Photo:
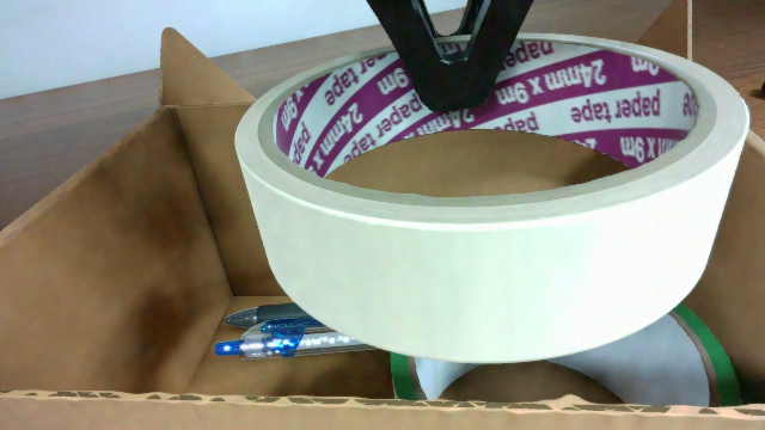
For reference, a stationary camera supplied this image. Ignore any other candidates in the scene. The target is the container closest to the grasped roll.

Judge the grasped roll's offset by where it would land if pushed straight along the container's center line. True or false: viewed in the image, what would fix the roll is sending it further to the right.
False
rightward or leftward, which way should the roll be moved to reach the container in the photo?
leftward
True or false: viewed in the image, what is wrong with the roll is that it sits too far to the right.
True
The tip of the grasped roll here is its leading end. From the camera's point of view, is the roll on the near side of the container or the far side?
The near side.
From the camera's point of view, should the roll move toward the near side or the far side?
Toward the far side.
